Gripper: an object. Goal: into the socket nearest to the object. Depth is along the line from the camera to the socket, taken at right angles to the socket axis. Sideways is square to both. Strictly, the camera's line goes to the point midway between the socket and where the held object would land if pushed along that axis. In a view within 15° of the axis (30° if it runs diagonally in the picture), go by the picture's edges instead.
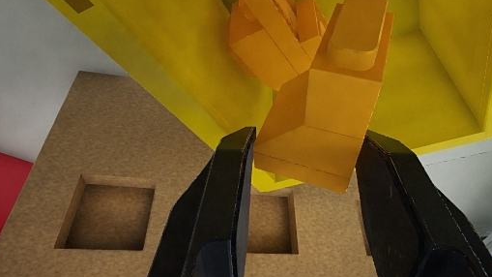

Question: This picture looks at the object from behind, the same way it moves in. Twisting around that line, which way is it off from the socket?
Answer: Clockwise.
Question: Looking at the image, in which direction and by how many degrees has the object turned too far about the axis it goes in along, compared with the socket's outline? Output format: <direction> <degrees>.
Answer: clockwise 22
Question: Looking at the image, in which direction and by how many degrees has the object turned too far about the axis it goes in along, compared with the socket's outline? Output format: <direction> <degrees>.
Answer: clockwise 22
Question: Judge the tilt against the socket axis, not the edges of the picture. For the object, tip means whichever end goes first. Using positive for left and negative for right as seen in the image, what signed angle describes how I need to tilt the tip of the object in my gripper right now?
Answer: 14°
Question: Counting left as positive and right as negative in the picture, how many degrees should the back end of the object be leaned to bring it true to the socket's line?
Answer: -14°
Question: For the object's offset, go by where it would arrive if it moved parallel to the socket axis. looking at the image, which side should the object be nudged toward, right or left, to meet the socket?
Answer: left
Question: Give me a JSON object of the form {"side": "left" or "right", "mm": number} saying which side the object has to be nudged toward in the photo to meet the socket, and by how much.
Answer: {"side": "left", "mm": 2.9}
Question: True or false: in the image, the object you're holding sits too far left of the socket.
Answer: False
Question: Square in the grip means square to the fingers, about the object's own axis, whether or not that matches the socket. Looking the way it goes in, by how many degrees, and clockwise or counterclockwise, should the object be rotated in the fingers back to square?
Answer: It should be rotated 18° counterclockwise back to square.
